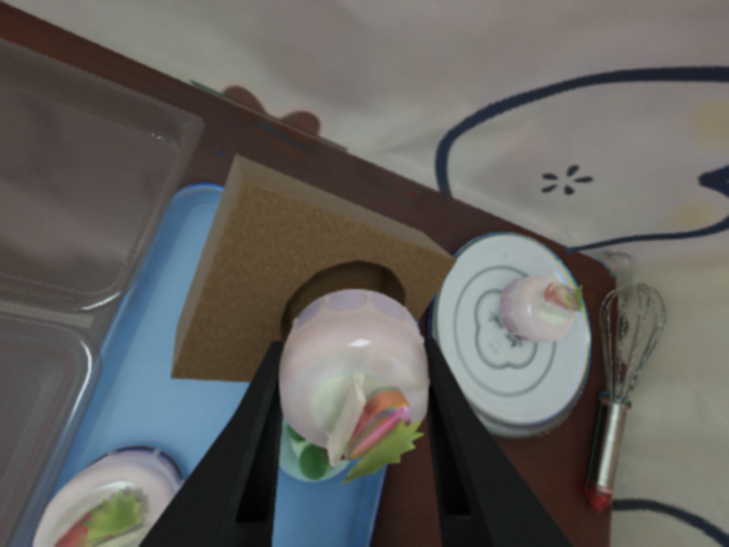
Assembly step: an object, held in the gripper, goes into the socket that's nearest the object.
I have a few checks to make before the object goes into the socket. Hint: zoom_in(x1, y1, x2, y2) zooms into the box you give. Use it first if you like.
zoom_in(210, 170, 520, 480)
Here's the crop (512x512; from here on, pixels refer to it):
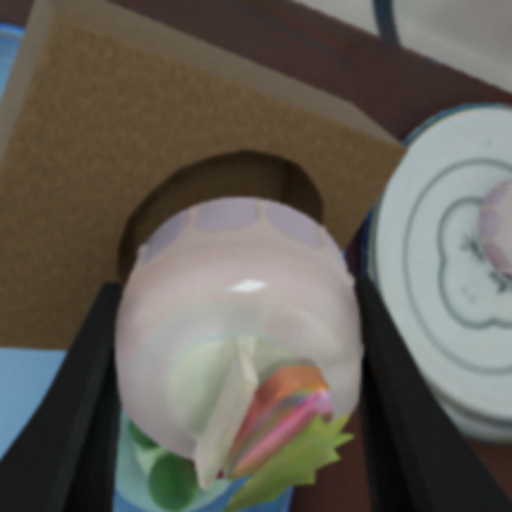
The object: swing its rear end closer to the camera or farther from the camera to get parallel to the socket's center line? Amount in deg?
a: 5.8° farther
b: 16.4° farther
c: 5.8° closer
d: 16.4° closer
b
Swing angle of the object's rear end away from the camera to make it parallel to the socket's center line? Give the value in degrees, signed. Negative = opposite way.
16.4
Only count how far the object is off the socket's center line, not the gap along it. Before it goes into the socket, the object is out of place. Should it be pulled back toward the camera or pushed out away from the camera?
Pulled back
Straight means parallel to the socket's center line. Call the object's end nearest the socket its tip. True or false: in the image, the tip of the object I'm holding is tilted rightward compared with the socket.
True
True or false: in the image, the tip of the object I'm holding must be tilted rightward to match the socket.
False
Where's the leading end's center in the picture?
(240, 294)
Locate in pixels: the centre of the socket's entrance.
(226, 245)
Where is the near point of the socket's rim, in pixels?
(185, 165)
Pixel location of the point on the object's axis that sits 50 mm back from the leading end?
(239, 432)
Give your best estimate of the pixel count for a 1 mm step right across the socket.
3.2
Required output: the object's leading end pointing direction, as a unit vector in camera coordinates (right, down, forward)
[-0.02, -0.40, 0.92]
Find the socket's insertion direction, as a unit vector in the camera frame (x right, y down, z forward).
[-0.37, -0.51, 0.78]
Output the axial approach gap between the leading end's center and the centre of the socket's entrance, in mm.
14 mm
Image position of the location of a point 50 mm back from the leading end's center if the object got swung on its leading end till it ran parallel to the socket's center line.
(315, 442)
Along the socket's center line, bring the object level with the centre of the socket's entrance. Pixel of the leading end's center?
(225, 264)
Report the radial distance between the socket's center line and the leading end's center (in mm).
8 mm
